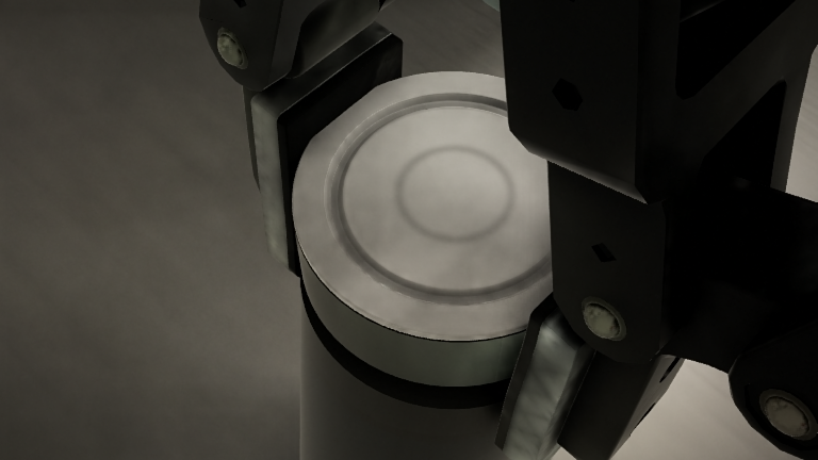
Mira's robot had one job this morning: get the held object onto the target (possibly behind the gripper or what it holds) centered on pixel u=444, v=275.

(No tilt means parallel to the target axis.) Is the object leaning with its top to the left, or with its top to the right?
Top to the left
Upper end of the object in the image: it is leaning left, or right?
left
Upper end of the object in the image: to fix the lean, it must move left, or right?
right
